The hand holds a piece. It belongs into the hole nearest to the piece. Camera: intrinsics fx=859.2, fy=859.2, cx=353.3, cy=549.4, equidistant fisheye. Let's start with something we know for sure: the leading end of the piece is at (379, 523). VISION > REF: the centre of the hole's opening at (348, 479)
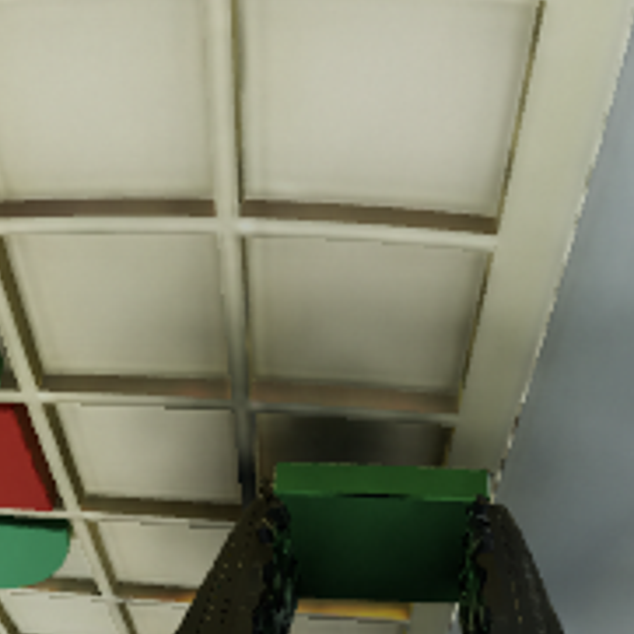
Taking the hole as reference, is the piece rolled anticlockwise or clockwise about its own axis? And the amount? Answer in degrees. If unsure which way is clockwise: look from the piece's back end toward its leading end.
2° anticlockwise
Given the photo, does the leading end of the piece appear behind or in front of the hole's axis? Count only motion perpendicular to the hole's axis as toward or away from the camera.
in front
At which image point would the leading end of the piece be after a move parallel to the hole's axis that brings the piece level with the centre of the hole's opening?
(382, 458)
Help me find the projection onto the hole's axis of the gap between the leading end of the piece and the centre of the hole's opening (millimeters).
11
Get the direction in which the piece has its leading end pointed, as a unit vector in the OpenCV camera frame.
[0.05, -0.85, 0.53]
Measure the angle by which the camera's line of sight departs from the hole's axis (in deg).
54
